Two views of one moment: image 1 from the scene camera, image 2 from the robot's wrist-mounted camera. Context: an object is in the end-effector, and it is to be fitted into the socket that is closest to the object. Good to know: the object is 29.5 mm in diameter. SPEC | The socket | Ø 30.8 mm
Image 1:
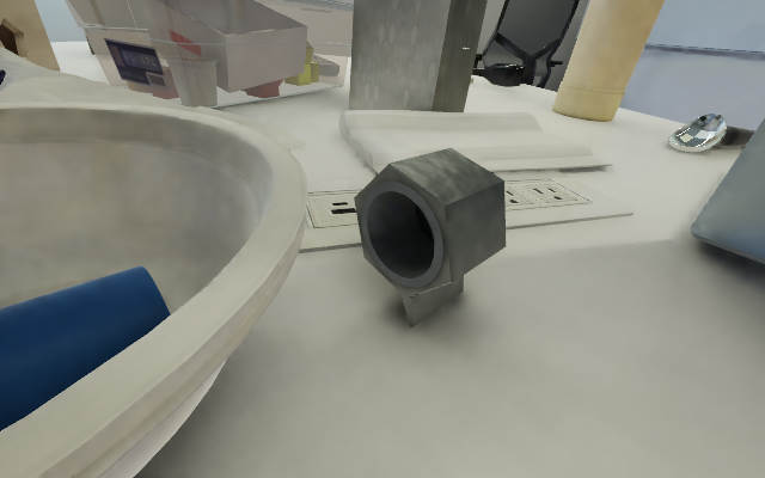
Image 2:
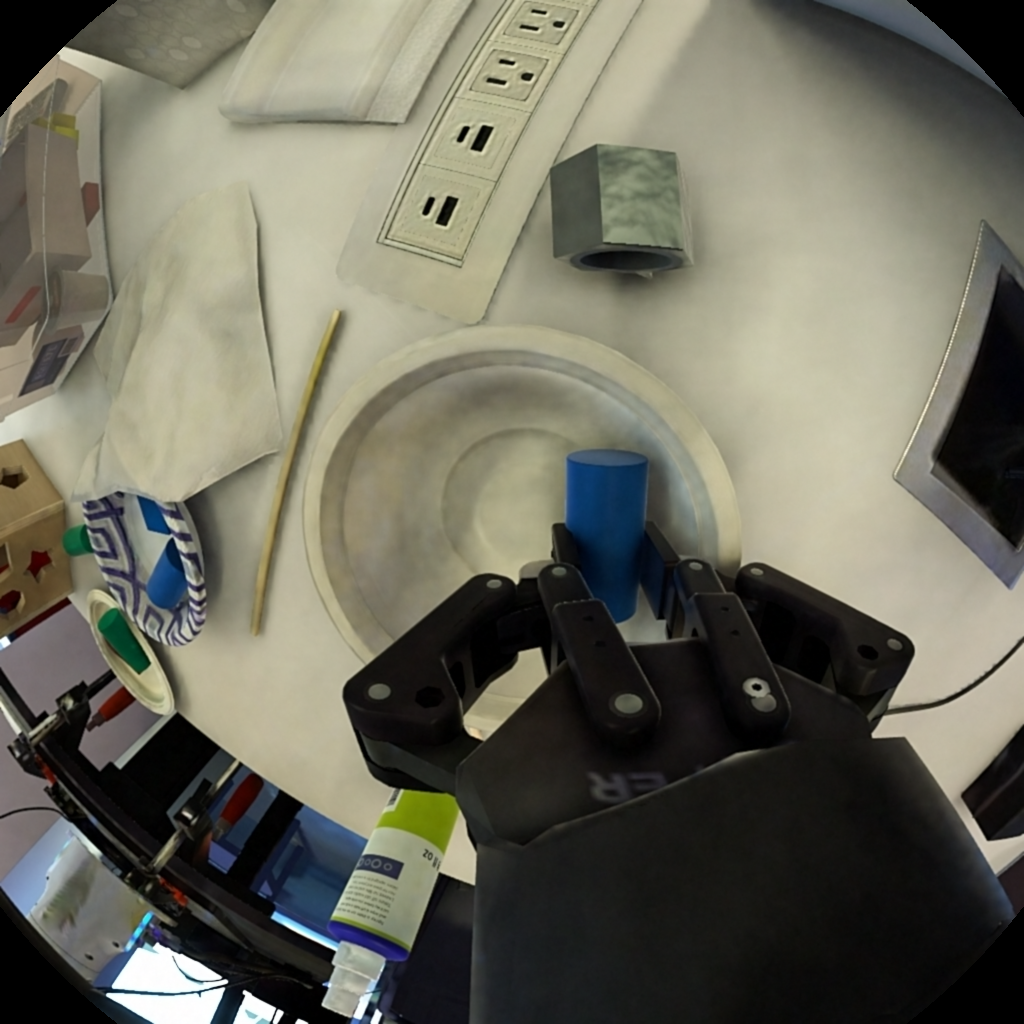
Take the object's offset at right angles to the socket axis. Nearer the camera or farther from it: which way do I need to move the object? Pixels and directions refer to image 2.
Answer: Nearer the camera.

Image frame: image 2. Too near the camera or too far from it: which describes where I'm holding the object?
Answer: Too far from it.

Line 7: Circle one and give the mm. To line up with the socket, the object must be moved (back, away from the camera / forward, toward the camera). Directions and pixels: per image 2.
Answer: Forward, toward the camera, 2 mm

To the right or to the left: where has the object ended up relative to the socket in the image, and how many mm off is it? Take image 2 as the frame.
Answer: To the left, 7 mm
